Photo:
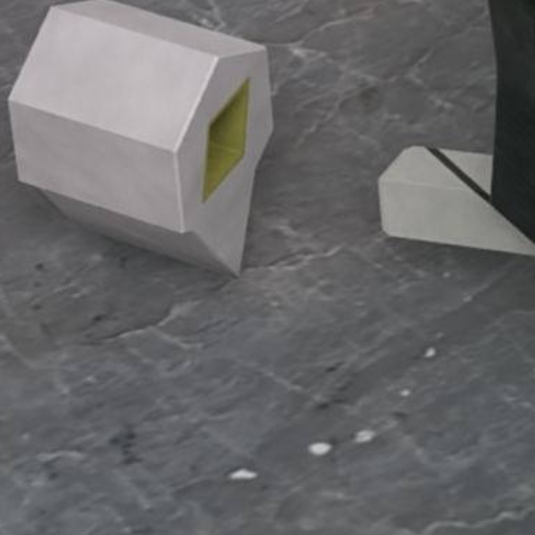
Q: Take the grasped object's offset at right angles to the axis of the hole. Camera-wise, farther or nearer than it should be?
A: Farther
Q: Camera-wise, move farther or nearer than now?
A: Nearer
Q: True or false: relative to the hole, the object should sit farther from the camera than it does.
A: False
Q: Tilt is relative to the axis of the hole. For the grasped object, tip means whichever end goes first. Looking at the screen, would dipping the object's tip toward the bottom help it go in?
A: No
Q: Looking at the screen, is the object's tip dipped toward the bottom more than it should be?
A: Yes
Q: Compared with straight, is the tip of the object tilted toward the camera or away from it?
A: The tip is tilted 10° away from the camera.
